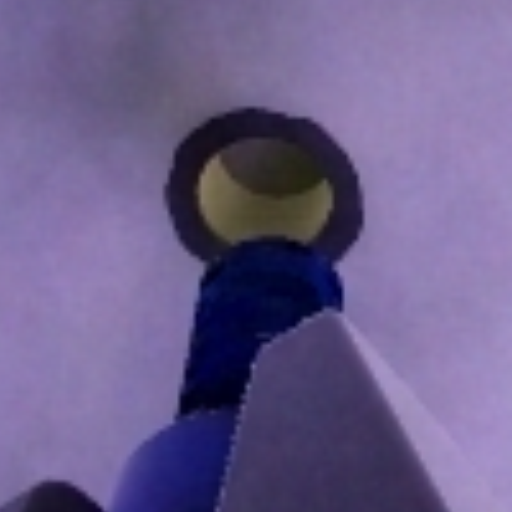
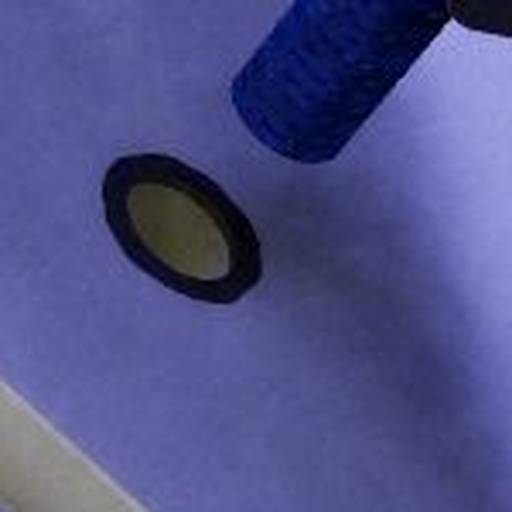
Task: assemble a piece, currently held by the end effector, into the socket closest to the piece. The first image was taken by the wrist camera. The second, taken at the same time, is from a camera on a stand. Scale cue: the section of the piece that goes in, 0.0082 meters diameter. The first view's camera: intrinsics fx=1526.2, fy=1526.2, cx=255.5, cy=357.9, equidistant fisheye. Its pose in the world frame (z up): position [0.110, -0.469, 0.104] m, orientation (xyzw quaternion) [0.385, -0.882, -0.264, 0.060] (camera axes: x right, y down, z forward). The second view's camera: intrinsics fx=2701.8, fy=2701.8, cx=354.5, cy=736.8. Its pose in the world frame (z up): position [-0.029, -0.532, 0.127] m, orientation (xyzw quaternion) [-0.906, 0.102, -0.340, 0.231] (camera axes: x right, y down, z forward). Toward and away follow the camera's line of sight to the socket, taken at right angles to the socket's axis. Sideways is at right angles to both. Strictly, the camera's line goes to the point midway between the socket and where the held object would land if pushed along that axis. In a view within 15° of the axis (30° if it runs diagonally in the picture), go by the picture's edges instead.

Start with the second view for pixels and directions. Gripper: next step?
Tilt the piece's rear end 2° further from the camera, pivoting on its leading end. Shift the piece 1.6 mm further from the camera. Then guide it straight in.
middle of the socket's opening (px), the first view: (263, 200)
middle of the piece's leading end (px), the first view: (271, 295)
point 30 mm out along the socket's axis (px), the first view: (205, 463)
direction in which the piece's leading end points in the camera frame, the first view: [0.06, -0.54, 0.84]
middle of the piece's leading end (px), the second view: (286, 115)
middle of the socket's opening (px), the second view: (182, 227)
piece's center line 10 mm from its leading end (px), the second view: (369, 12)
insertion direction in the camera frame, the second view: [-0.57, 0.49, 0.66]
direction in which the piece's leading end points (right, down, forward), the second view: [-0.54, 0.48, 0.70]
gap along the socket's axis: 13.4 mm
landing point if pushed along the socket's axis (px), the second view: (177, 242)
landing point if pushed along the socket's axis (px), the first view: (289, 197)
